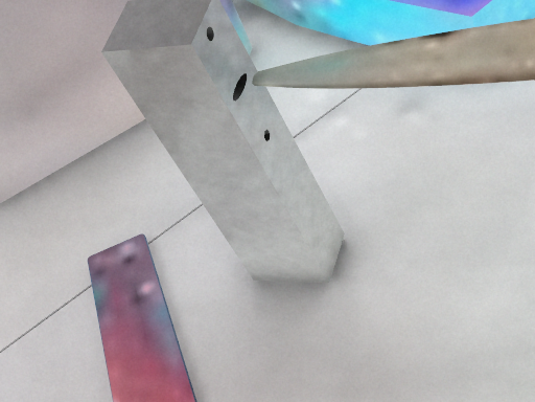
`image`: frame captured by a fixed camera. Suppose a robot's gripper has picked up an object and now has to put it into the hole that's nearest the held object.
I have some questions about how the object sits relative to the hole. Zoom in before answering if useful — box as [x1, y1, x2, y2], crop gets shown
[170, 0, 360, 190]
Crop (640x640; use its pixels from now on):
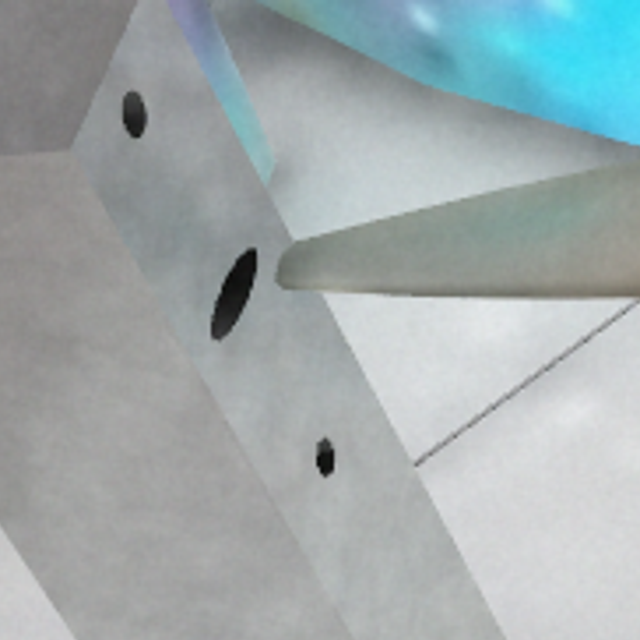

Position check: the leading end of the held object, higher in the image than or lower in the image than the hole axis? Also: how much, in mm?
2 mm higher

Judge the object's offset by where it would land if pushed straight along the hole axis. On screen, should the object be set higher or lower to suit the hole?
lower

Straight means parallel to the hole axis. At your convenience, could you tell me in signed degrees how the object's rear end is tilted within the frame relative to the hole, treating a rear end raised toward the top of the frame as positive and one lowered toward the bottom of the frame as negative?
+2°

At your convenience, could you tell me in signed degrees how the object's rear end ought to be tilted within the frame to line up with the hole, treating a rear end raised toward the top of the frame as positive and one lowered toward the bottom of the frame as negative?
-2°

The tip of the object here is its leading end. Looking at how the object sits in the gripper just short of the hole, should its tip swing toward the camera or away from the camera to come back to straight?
Its tip should swing 6° away from the camera.

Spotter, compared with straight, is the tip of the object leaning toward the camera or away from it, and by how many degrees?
Toward the camera, 6°

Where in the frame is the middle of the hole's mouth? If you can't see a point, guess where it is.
[234, 294]

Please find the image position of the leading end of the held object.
[281, 266]

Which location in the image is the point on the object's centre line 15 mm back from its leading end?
[424, 251]

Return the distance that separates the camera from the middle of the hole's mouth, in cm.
35.9 cm

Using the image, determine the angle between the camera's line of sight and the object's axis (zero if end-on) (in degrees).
67

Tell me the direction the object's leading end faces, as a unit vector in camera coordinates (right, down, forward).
[-0.92, 0.05, 0.38]

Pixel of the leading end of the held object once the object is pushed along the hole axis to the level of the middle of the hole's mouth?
[233, 269]

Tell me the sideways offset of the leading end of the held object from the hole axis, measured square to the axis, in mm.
2
